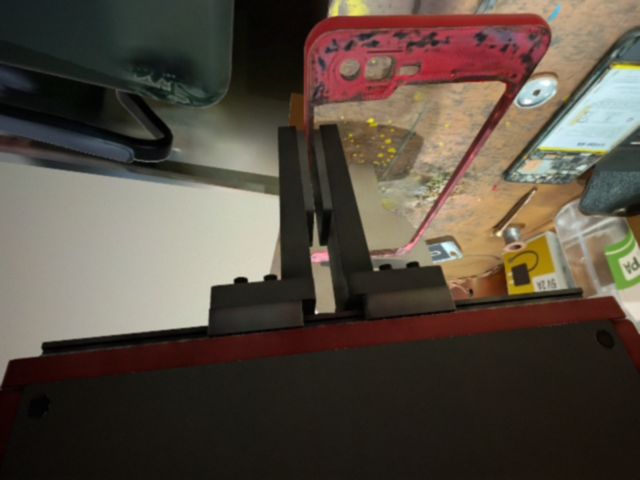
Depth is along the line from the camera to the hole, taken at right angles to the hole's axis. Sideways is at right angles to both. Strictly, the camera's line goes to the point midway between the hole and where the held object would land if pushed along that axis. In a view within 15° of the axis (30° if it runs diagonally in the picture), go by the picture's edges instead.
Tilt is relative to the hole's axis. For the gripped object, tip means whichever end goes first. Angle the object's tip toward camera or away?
away
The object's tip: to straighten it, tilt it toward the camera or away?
Away, by 2°.
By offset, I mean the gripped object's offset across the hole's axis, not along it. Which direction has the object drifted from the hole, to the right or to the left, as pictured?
It has drifted to the left.
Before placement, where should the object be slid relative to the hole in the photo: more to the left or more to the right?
It should be slid more to the right.
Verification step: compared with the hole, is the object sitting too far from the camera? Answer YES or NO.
NO
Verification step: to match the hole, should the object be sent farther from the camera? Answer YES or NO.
YES
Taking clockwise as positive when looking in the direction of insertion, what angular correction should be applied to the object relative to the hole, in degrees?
8°
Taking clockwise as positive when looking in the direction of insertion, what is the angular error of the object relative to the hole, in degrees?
-8°
